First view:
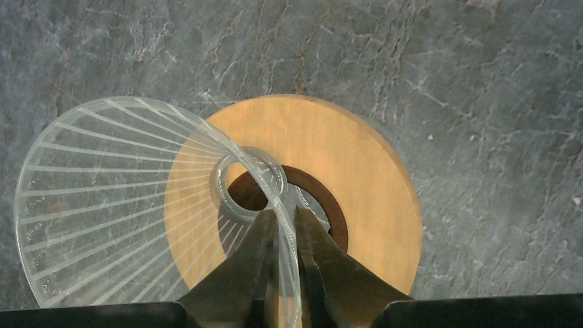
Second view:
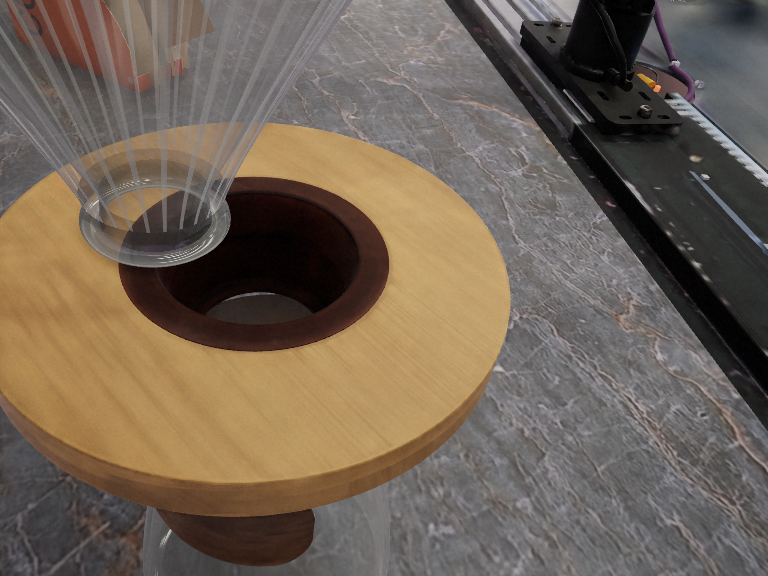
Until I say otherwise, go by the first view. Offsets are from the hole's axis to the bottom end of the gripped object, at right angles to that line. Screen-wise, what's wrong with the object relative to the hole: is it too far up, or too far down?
It's too far up on the screen.
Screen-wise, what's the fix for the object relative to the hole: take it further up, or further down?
Take it further down on the screen.
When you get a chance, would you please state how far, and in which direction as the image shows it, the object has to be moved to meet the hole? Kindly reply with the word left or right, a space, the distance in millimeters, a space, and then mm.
right 12.3 mm
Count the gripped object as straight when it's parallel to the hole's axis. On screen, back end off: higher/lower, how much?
Lower, 2°
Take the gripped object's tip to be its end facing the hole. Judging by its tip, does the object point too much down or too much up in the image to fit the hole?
up
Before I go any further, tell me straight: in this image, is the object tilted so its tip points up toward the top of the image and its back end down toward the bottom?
Yes
